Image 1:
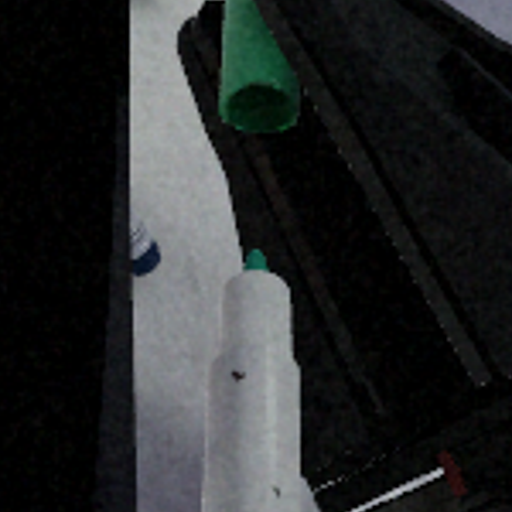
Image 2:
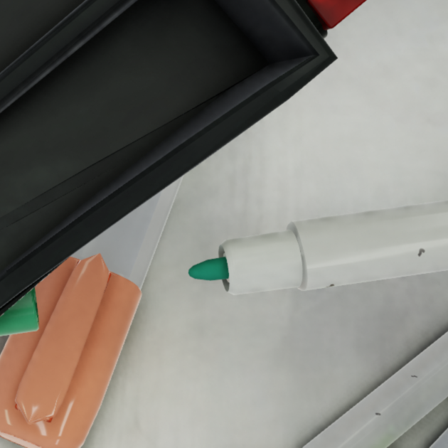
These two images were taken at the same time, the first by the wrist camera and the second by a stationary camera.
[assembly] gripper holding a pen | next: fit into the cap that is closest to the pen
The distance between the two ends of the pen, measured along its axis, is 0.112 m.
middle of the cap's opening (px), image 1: (259, 109)
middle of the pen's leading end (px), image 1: (256, 250)
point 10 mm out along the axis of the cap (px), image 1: (258, 161)
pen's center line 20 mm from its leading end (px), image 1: (254, 377)
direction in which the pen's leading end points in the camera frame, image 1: [0.00, -0.87, 0.49]
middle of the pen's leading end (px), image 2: (188, 273)
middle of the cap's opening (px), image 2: (34, 295)
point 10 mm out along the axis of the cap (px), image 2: (95, 286)
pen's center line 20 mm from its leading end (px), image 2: (304, 256)
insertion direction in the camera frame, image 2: [-0.99, 0.13, -0.09]
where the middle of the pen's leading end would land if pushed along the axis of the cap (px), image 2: (34, 294)
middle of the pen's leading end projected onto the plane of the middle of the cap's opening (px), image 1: (259, 109)
